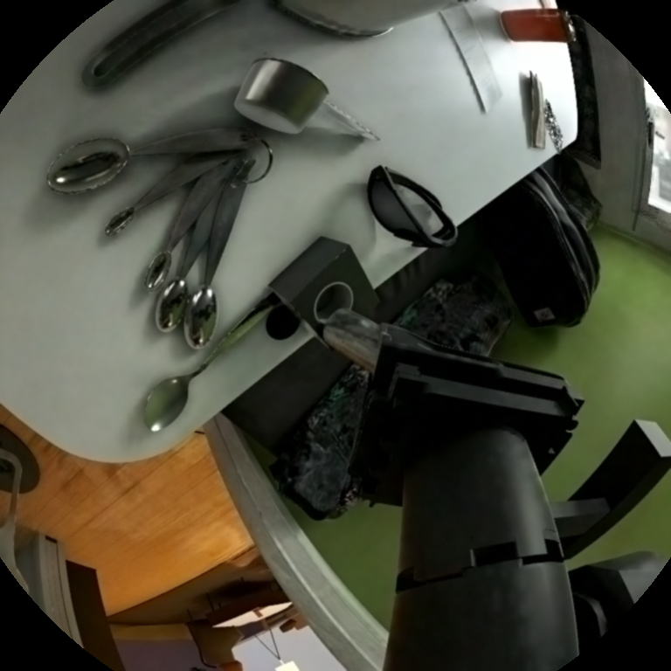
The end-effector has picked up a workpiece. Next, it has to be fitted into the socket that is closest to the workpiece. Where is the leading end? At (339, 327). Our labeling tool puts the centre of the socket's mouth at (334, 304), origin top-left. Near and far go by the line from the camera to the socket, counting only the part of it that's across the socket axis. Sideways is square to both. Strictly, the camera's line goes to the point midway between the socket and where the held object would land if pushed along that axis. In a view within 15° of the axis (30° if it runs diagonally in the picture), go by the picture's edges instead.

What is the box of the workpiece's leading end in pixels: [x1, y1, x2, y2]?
[323, 307, 353, 345]

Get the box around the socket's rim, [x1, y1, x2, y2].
[316, 283, 351, 324]

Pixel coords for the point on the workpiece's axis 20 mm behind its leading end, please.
(357, 337)

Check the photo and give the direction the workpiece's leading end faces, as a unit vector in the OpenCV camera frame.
[-0.66, -0.42, 0.63]

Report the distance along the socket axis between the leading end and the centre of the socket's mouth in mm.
3 mm

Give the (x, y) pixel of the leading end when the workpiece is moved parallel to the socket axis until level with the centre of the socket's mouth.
(337, 325)

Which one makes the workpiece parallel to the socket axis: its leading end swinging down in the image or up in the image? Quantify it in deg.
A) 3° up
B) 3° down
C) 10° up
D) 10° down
A

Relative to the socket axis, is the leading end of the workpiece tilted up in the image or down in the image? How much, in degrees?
3° down

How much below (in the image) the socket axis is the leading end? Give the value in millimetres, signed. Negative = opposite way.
12

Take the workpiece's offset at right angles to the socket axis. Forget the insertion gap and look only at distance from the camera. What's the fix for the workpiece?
Move it toward the camera.

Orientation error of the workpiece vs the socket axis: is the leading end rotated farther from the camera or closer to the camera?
closer

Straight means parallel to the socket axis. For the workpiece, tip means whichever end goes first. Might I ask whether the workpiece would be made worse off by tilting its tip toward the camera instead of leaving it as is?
Yes
